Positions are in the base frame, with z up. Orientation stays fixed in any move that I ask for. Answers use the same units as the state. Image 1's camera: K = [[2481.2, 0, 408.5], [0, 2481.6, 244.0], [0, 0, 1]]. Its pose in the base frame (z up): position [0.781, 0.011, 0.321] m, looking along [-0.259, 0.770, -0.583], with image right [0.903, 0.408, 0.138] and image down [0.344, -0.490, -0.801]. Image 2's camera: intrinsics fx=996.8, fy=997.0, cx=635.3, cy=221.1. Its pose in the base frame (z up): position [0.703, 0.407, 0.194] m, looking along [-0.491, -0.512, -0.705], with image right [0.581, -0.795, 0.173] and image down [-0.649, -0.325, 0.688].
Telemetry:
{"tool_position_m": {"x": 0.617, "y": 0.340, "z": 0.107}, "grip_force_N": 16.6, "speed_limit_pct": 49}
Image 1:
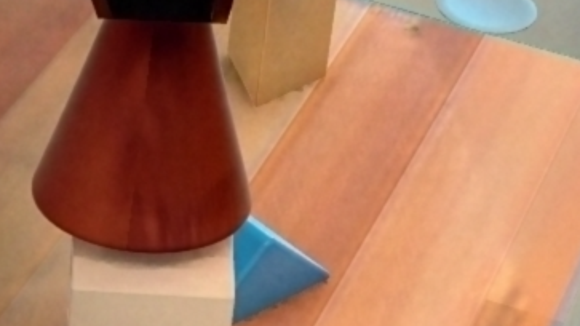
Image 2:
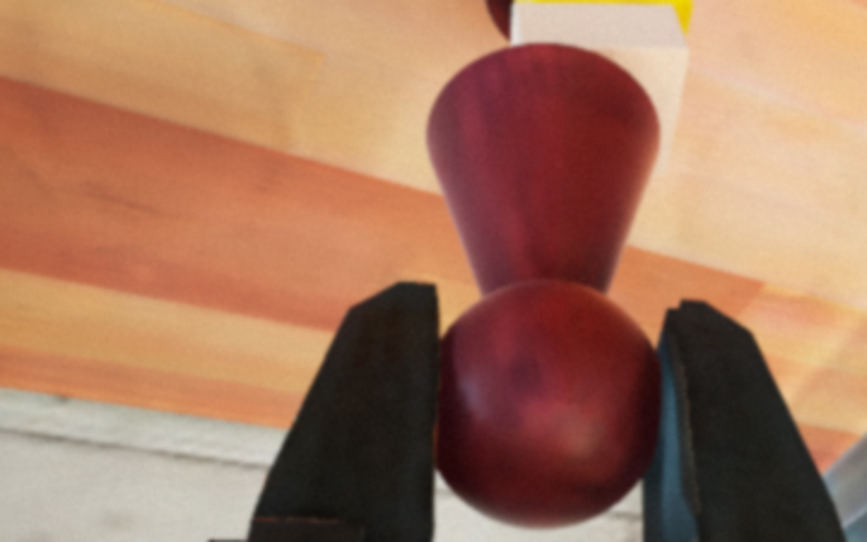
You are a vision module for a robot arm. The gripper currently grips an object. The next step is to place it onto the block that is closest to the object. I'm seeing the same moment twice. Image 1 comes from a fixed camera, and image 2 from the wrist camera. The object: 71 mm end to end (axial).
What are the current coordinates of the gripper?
{"x": 0.617, "y": 0.340, "z": 0.107}
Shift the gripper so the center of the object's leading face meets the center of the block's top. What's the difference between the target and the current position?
{"x": 0.007, "y": -0.007, "z": -0.002}
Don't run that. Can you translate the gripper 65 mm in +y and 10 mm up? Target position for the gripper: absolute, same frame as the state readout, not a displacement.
{"x": 0.617, "y": 0.405, "z": 0.117}
